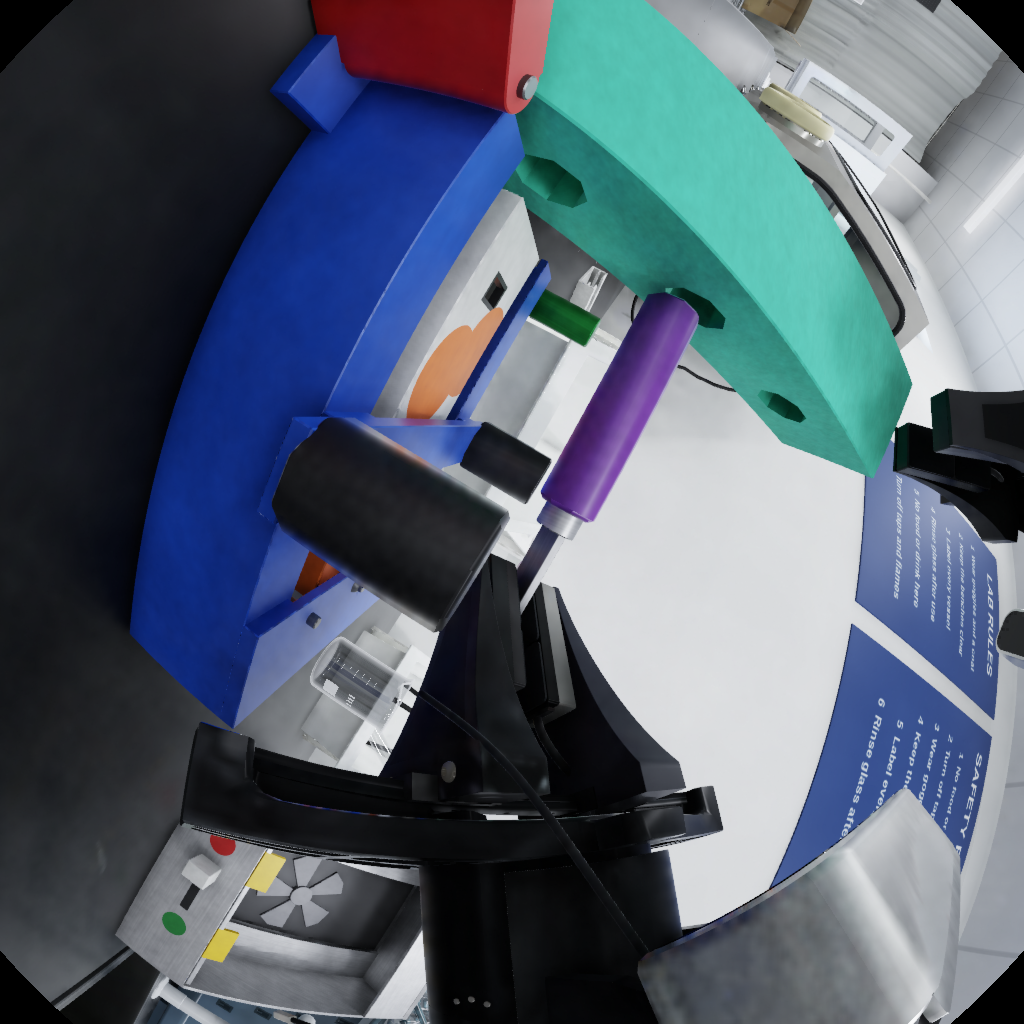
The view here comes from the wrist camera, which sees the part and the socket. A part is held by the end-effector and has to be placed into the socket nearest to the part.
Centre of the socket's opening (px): (694, 308)
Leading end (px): (674, 306)
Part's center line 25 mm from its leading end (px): (642, 368)
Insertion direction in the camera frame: [0.50, -0.85, -0.16]
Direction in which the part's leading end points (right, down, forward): [0.48, -0.87, -0.10]
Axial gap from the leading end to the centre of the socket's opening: 2.4 mm
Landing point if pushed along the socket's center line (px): (678, 301)
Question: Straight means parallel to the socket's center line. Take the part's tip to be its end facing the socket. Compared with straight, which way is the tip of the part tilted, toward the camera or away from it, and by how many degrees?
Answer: Away from the camera, 3°
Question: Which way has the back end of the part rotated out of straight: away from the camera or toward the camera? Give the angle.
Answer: Toward the camera, 3°
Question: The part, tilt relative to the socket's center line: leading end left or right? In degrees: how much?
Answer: Left, 2 degrees
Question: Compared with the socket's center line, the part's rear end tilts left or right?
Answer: Right
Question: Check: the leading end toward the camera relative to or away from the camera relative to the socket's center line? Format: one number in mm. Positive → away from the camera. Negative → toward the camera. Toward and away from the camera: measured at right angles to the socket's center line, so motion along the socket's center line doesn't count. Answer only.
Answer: 1.8
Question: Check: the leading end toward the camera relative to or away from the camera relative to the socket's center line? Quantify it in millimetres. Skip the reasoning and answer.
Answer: Away, 1.8 mm
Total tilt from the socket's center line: 4 degrees
